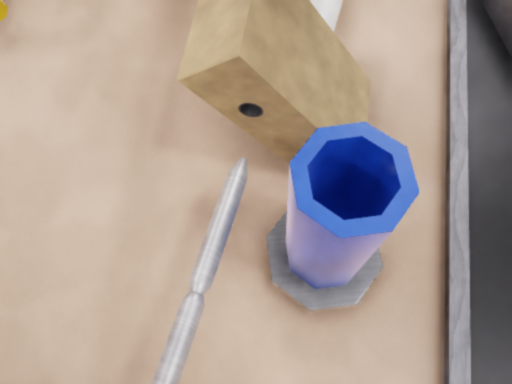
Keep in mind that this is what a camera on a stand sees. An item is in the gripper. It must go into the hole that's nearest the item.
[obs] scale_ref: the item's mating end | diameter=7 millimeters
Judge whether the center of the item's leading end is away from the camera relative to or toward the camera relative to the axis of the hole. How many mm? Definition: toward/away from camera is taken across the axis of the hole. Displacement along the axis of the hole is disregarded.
away, 3.4 mm
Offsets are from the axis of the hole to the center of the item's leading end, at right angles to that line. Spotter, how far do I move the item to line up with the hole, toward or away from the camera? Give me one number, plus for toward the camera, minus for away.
+3.4 mm
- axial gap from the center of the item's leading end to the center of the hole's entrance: 17.6 mm
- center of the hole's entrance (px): (250, 110)
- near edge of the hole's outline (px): (251, 104)
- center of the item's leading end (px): (243, 159)
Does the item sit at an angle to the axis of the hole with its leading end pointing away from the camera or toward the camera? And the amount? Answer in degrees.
away, 5 deg
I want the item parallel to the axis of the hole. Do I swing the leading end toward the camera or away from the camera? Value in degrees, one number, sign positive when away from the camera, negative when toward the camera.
-5
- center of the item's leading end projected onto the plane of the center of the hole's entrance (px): (251, 115)
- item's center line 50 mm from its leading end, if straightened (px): (215, 307)
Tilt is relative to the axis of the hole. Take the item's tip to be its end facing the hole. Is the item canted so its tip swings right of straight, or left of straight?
Right
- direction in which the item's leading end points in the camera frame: [0.27, -0.86, 0.44]
